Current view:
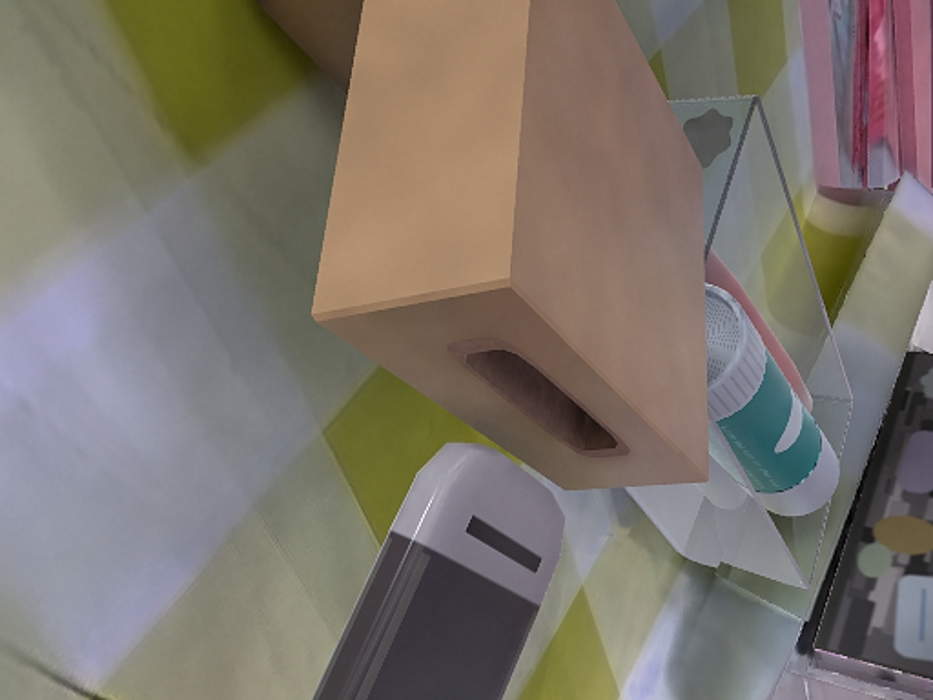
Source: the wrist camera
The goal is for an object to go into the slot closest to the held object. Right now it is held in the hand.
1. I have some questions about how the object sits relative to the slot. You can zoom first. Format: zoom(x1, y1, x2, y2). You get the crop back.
zoom(340, 210, 830, 700)
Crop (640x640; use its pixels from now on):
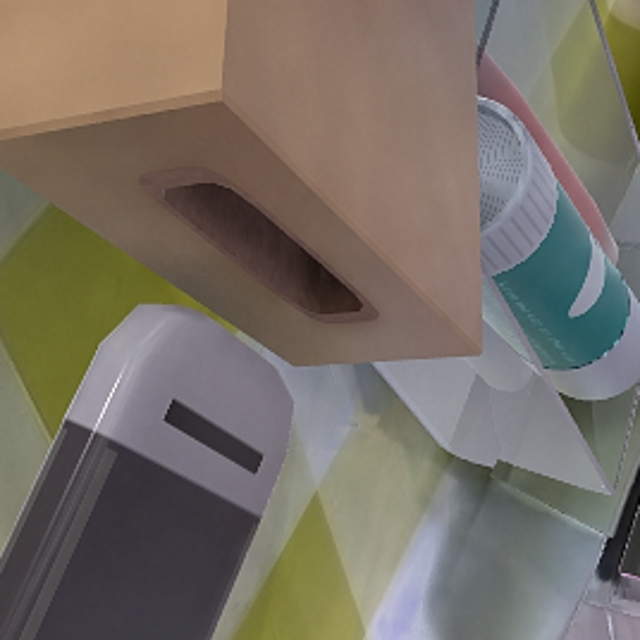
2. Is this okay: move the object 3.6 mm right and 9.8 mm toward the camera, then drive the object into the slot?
Not yet. Tilt the object's back end 20° right and 7° toward the camera, pivoting on its leading end. Then make that move, and slide it straight in.
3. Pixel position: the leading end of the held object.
[231, 339]
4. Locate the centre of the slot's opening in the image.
[273, 256]
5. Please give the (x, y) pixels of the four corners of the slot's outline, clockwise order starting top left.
[149, 190], [225, 179], [373, 310], [309, 315]
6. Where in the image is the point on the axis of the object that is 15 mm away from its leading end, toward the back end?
[169, 481]
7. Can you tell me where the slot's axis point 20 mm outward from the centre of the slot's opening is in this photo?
[262, 471]
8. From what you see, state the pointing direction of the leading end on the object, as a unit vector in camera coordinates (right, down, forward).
[0.41, -0.88, 0.24]
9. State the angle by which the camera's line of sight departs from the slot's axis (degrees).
69
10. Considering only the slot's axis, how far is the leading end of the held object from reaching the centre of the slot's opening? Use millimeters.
5.4 mm
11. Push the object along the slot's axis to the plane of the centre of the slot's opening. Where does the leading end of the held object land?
[234, 288]
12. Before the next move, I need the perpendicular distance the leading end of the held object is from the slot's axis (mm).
10.4
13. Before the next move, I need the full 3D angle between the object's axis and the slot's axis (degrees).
21
